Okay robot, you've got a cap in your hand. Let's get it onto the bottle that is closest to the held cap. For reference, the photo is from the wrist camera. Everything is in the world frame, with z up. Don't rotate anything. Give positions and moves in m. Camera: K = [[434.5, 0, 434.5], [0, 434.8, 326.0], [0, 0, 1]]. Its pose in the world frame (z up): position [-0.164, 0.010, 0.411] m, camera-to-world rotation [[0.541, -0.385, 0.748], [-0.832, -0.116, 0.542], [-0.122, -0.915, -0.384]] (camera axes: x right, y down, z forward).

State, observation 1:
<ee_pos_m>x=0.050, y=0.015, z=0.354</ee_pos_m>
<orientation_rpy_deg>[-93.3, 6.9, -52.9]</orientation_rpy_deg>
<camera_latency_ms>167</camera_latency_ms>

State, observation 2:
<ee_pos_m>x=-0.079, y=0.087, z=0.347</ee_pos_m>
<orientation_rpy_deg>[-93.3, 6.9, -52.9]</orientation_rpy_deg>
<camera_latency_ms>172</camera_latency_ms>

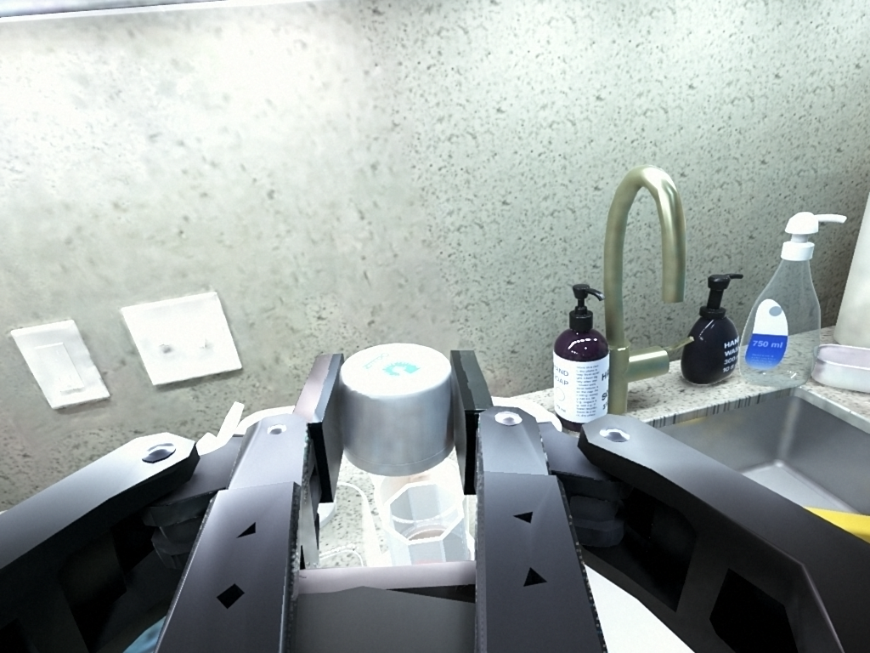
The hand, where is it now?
x=-0.079, y=0.087, z=0.347
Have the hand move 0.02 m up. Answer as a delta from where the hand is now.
x=0.000, y=0.000, z=0.020
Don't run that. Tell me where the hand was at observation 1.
x=0.050, y=0.015, z=0.354
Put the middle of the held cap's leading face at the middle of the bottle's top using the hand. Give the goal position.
x=-0.074, y=0.087, z=0.315
